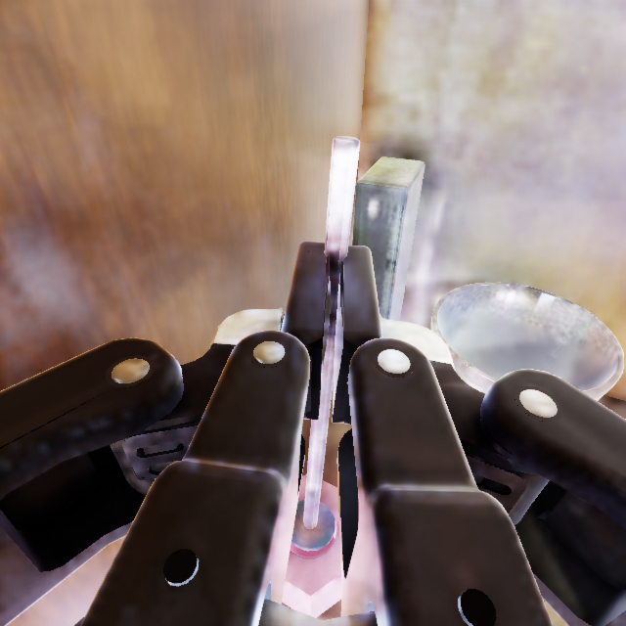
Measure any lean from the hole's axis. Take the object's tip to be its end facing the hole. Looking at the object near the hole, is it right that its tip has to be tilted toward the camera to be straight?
No
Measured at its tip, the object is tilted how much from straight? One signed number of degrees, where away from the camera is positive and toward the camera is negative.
-4°
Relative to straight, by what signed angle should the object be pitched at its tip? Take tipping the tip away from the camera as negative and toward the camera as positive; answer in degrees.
-4°
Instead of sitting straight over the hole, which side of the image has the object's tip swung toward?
Left
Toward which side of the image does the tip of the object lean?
Left
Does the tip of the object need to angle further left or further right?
Further right
